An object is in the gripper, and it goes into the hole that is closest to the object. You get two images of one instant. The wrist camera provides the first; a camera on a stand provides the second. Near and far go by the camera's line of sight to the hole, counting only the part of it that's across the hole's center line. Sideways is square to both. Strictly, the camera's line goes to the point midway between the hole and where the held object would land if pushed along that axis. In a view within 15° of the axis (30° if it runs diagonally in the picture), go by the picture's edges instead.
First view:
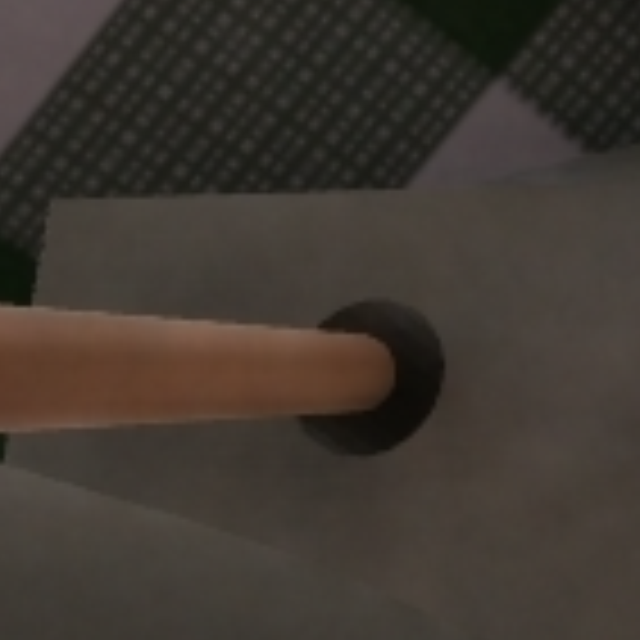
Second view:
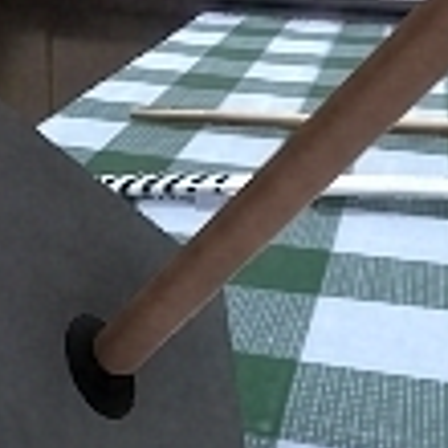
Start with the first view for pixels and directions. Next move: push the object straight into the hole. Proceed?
Not yet. Swing the object's tail end 12° up in the image and 15° farther from the camera, pivoting on its leading end. Then guide it straight in.
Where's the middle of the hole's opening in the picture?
[366, 377]
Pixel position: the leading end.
[364, 372]
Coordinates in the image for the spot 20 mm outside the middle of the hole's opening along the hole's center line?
[206, 257]
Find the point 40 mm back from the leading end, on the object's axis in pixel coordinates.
[59, 369]
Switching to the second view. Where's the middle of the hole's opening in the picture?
[101, 365]
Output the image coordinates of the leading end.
[106, 361]
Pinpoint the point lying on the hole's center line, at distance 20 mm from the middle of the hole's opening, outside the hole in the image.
[298, 273]
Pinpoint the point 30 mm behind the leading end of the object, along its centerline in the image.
[357, 115]
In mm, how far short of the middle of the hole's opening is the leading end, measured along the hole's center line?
0.8 mm
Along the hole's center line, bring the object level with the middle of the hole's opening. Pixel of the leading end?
[99, 364]
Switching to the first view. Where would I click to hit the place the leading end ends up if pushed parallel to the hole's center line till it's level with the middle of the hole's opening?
[370, 377]
